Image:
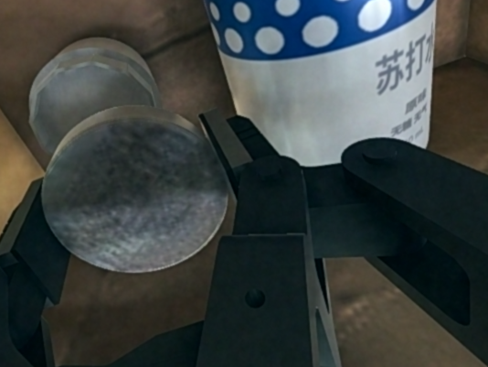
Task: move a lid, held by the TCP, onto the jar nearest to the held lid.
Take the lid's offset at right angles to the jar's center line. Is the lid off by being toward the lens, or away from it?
Away from the lens, 6.5 mm.
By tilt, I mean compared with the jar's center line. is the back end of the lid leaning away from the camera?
no
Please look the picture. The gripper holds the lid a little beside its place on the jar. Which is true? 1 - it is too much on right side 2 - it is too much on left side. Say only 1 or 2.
1
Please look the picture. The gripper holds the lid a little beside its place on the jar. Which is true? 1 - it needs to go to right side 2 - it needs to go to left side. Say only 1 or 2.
2
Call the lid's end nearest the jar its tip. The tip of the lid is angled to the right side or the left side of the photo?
It is angled to the right side.
